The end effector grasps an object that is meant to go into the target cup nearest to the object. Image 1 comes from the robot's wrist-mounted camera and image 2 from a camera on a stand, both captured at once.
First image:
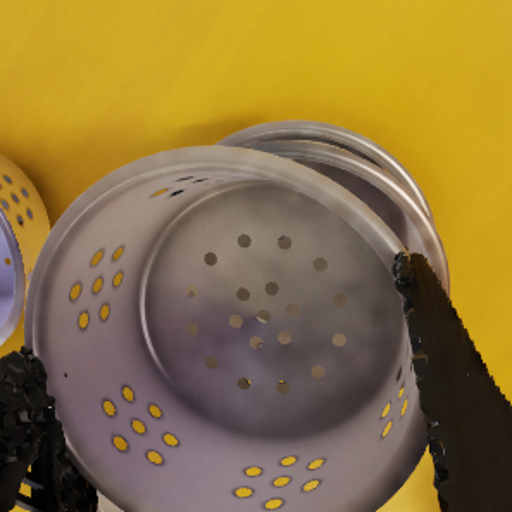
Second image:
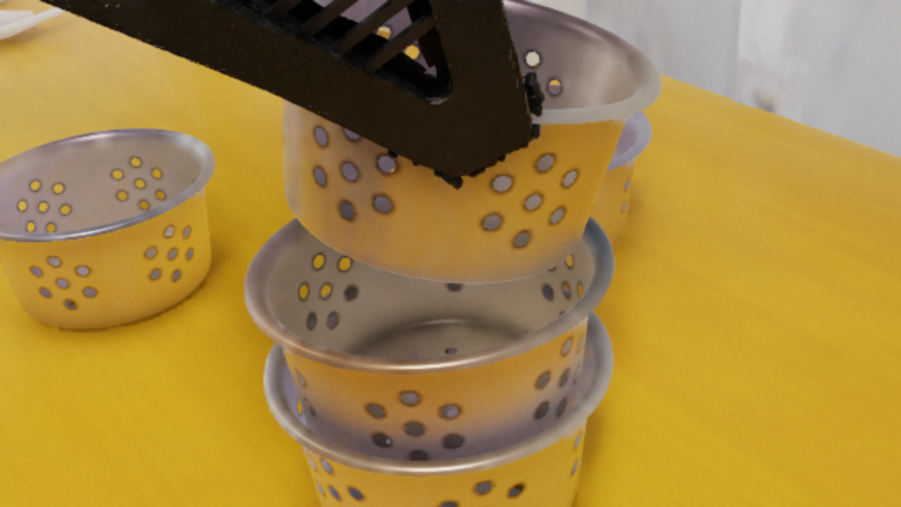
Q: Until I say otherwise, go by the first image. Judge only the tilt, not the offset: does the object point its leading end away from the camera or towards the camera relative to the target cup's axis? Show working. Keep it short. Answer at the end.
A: Leading end at x=264, y=315
30 mm back along its center line: x=223, y=360
If it were straight, that would be at x=239, y=393
The difference has a component of 24.8 px towards the camera
At about 4.58 px/mm, that's 24.8 / 4.58 = 5.4 mm
Its tail end leans asin(5.4 / 30) = 10° that way, so its leading end points away from the camera
So: away
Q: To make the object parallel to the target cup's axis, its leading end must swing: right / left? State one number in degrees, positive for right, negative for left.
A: -8
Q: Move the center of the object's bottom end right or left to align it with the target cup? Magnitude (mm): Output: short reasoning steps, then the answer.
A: Leading end at x=264, y=315, target cup at x=287, y=300
Gap along the axis ≈ 8.7 mm
Pushed straight in, it lands at x=269, y=298
Its miss has a component of 17.9 px left
Scale that way ≈ 4.38 px/mm
Offset = 17.9 / 4.38 = 4.1 mm
So: 4.1 mm right
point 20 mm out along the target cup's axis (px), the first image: x=276, y=344
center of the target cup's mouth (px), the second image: x=427, y=257
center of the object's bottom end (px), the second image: x=433, y=210
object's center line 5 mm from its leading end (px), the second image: x=437, y=188
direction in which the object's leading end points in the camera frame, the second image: [-0.16, 0.86, 0.47]
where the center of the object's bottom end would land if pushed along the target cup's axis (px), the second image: x=436, y=247
